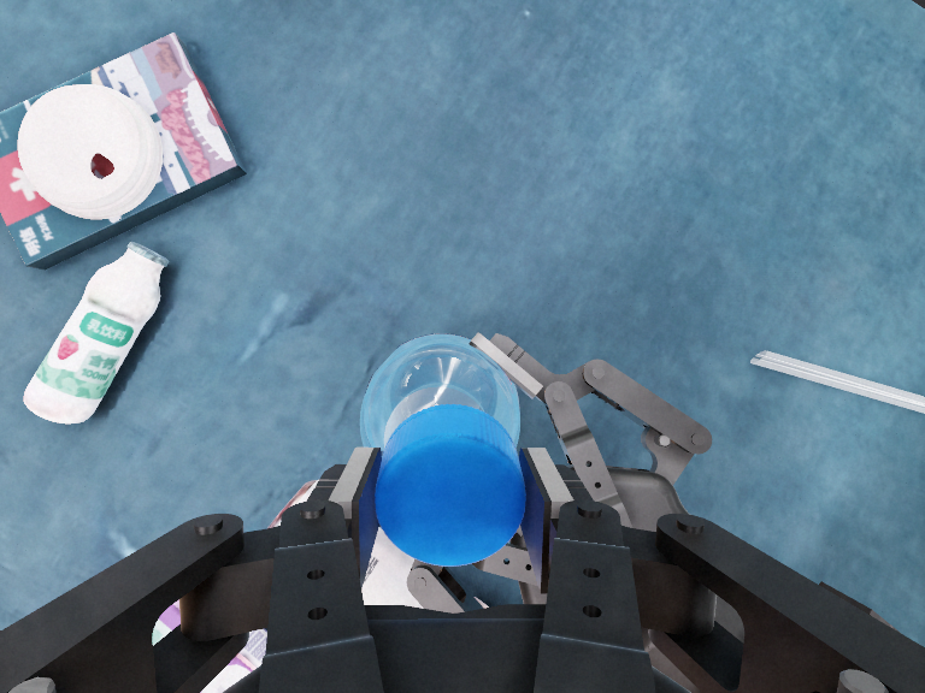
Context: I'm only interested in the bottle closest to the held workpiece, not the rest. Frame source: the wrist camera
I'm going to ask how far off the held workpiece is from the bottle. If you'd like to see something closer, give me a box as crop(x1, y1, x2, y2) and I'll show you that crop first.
crop(320, 350, 580, 610)
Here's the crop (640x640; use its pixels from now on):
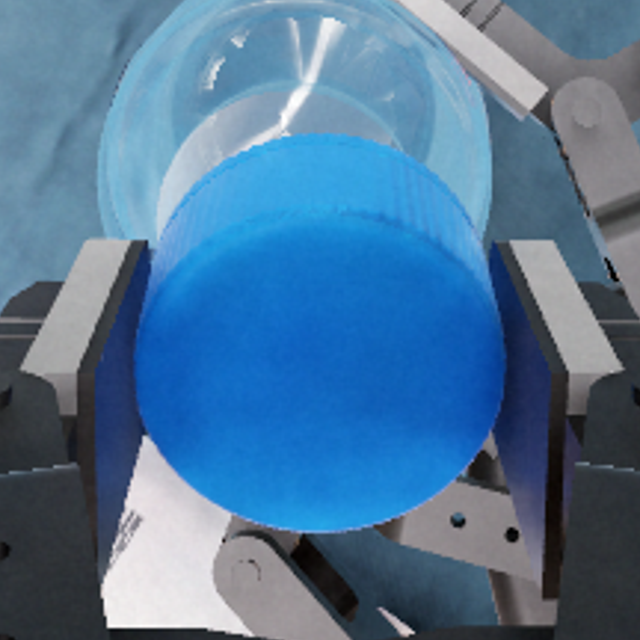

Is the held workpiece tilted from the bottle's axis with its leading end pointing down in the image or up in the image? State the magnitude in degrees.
17.2° up

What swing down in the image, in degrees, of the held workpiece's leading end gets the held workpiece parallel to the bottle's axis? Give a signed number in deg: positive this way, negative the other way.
17.2

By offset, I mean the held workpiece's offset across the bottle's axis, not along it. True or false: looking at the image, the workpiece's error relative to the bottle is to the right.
True

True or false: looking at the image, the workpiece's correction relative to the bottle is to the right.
False

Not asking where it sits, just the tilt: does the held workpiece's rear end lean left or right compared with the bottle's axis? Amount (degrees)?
0.1° left

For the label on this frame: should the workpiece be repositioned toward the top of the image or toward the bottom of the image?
Top

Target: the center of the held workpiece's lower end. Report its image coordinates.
(319, 286)

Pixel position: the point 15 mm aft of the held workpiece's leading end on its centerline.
(320, 355)

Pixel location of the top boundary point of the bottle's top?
(289, 89)

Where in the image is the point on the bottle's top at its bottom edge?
(289, 358)

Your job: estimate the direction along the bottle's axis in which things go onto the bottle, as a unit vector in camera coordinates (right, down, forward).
[-0.03, 0.00, 1.00]

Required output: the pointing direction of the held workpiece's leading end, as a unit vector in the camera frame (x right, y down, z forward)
[-0.02, -0.29, 0.96]

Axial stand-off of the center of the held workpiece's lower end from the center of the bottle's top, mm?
Unclear from nearly end-on: about 0 to 10 mm. A look from the side would help.

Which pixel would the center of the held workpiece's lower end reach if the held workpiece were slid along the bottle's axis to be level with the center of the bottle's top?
(319, 274)
